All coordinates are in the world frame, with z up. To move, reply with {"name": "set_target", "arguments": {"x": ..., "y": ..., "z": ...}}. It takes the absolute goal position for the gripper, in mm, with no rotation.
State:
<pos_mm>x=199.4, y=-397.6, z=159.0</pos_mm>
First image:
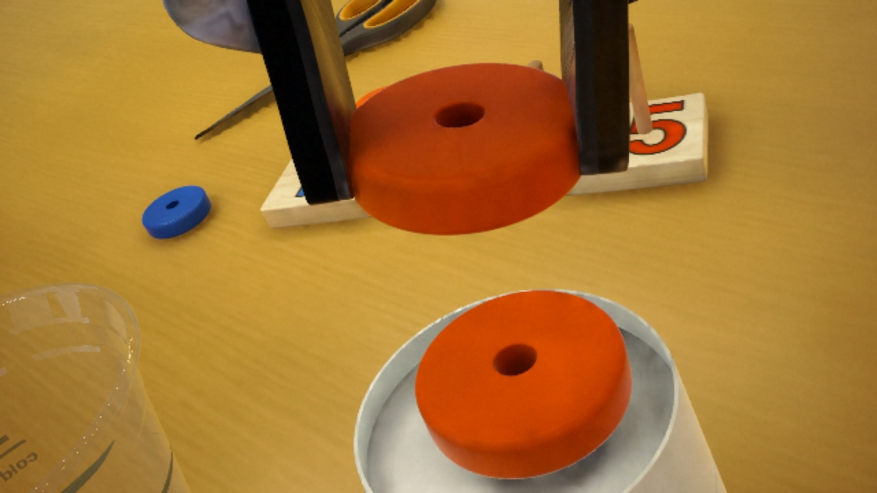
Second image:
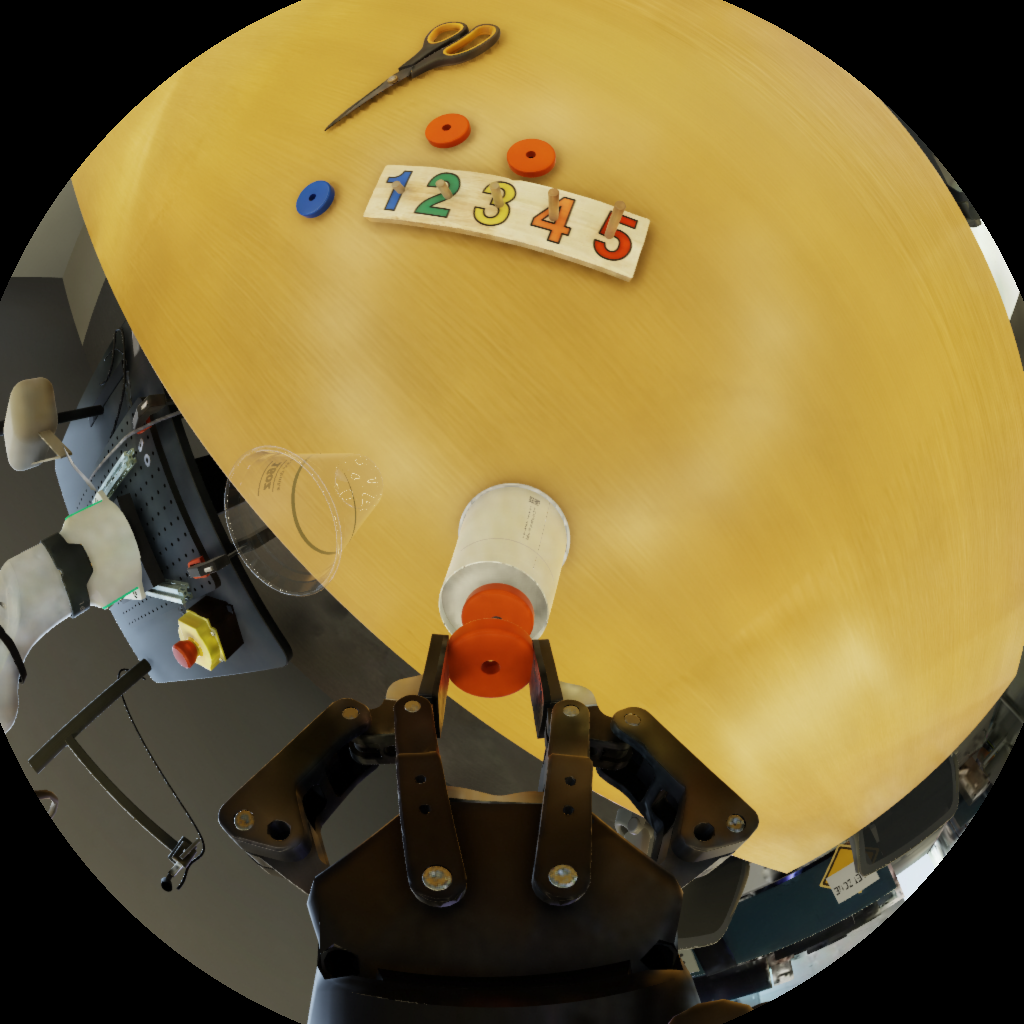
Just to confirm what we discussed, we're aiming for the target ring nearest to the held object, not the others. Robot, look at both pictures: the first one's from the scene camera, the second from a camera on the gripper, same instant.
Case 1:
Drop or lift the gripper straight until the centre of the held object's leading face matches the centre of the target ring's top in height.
{"name": "set_target", "arguments": {"x": 199.4, "y": -397.6, "z": 124.6}}

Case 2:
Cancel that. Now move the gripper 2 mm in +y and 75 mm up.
{"name": "set_target", "arguments": {"x": 199.4, "y": -395.6, "z": 234.0}}
